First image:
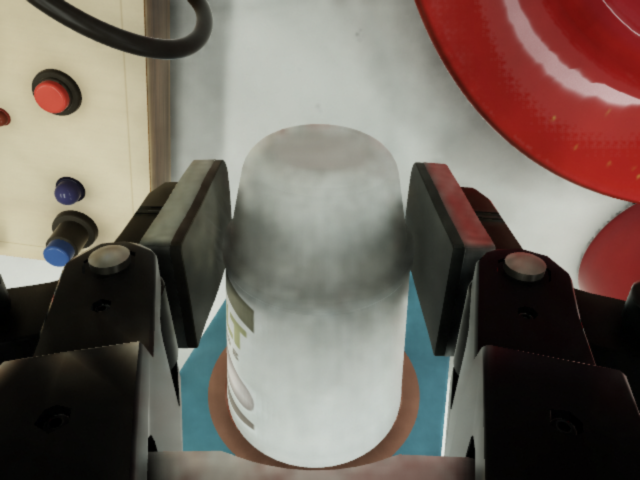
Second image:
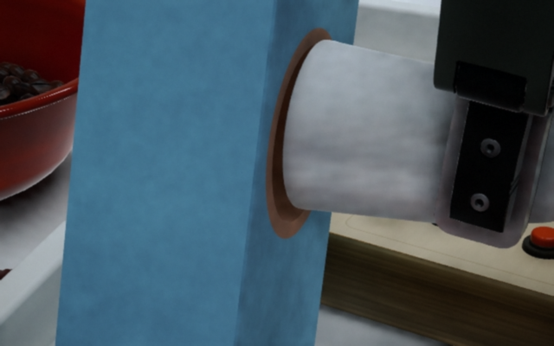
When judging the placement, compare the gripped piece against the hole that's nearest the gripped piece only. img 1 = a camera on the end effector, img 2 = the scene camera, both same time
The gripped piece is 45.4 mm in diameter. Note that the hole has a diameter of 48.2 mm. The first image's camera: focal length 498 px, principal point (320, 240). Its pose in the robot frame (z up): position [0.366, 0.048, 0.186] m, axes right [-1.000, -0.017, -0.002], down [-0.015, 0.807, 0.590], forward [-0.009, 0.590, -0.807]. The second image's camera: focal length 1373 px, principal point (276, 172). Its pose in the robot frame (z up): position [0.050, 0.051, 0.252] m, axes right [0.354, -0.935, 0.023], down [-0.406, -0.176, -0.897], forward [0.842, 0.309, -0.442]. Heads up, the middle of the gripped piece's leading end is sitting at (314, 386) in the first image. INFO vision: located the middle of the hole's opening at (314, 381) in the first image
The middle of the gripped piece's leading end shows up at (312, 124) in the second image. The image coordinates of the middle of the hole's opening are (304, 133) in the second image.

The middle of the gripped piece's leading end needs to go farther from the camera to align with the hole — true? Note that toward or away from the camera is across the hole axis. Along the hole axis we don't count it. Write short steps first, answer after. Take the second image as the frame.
The second image: leading end at (312, 124), hole at (304, 133)
The first image: leading end at (314, 386), hole at (314, 381)
Let g be the gap along the axis, d the offset away from the second image's camera, and s the offset downward in the second image
s ≈ -2.9 mm
In the second image it looks 1.6 mm out along the axis: 0.96 g + 0.29 d = 1.6
In the first image it looks 0.1 mm across the axis (right is positive): -0.9 d + 0.43 s = 0.1
Solving: g = 2.1 mm, d = -1.5 mm
Final answer: yes
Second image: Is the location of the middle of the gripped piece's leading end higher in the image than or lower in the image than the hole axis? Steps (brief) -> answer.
Leading end at (312, 124), hole at (304, 133)
Gap along the axis ≈ 2.2 mm
Pushed straight in, it lands at (304, 122)
Its miss has a component of 11.0 px up in the image
Scale that way ≈ 3.74 px/mm
Offset = 11.0 / 3.74 = 2.9 mm
Final answer: higher
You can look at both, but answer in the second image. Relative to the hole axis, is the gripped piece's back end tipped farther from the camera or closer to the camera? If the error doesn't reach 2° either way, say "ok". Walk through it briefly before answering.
If it were straight, the gripped piece would be seen about 73° from end-on
It's seen about 73° from end-on
Its back end leans 73 - 73 = 0°
Final answer: ok
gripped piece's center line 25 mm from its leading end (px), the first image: (316, 320)
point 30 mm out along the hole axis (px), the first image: (315, 300)
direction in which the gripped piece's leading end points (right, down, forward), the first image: [-0.02, 0.80, 0.60]
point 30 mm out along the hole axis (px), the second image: (412, 153)
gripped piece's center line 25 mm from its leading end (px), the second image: (402, 139)
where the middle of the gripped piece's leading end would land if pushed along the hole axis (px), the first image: (314, 391)
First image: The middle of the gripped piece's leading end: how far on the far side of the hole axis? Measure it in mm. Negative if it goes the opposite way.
-3.3
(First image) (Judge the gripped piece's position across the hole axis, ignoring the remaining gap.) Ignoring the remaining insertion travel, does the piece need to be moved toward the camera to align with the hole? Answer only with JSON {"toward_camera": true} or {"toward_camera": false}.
{"toward_camera": false}
